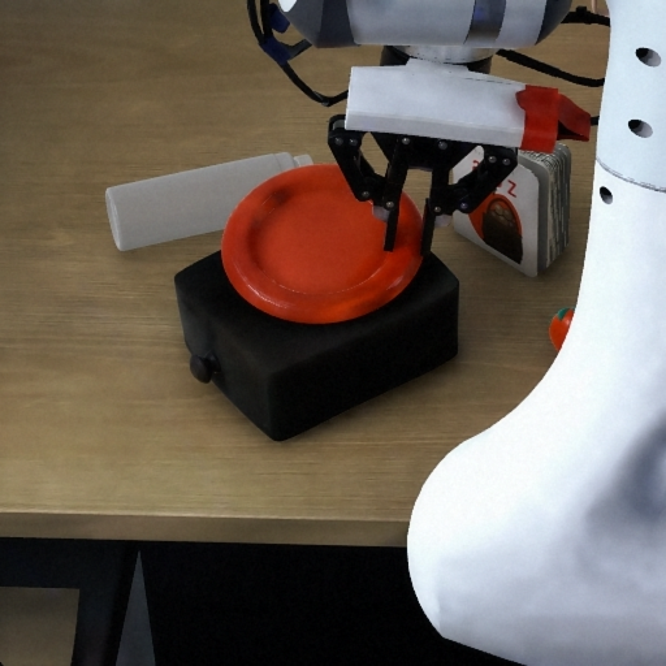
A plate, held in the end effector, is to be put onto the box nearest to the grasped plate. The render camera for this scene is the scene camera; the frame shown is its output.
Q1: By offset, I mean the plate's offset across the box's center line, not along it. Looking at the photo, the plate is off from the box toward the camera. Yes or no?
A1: No
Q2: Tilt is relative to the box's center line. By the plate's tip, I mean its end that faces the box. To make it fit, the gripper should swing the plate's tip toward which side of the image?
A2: Left
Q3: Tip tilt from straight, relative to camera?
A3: 12° away from the camera.
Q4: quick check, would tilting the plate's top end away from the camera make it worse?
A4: no
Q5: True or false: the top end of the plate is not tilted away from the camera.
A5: True
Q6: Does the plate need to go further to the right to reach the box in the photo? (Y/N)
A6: N
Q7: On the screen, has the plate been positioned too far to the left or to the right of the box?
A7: It has been positioned too far to the right.
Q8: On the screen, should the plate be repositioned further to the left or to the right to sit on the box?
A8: It should be repositioned further to the left.
